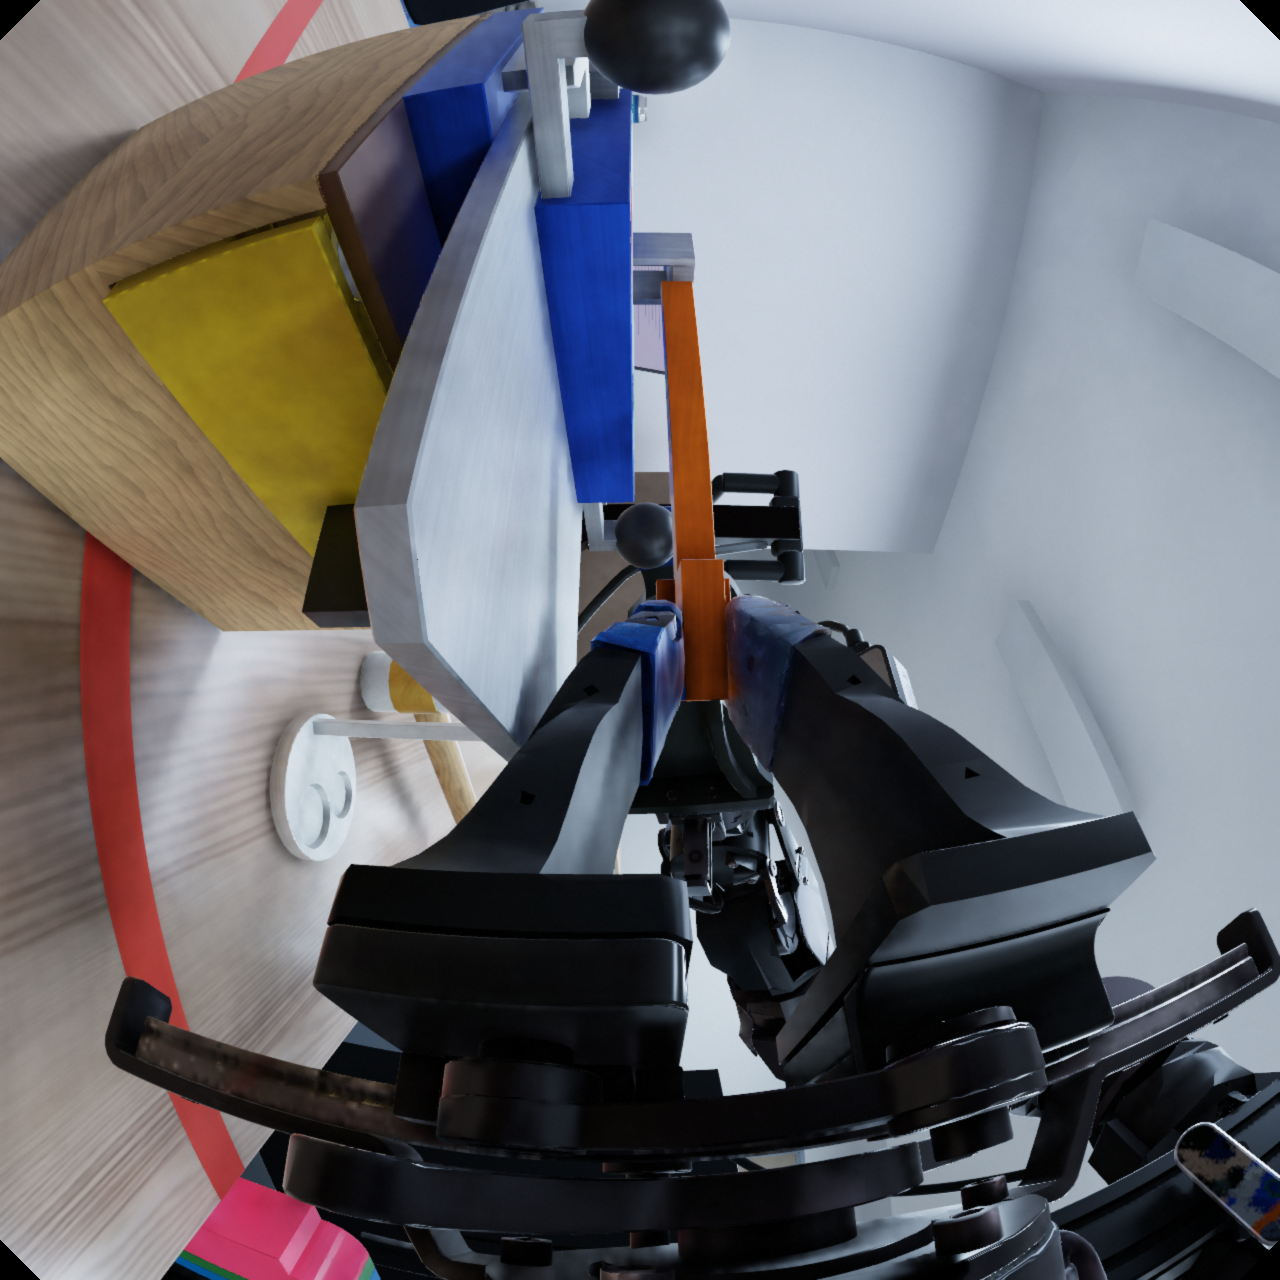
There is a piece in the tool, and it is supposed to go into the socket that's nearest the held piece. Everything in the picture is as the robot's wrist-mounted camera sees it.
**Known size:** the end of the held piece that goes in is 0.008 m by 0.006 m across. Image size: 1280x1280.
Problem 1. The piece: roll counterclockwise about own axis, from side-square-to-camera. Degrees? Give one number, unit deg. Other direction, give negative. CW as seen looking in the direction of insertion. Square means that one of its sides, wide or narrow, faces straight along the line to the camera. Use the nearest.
-5

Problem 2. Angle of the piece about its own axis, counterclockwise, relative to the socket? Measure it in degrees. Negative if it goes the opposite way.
0

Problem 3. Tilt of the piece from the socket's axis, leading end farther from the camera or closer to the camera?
Closer
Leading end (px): (676, 286)
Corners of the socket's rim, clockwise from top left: (625, 267), (670, 267), (668, 296), (626, 296)
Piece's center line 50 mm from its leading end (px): (687, 458)
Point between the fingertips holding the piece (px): (696, 604)
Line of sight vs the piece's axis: 51 degrees
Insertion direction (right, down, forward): [-0.01, -0.93, 0.37]
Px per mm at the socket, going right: 3.8
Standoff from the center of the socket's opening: 3.4 mm
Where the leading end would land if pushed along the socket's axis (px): (675, 278)
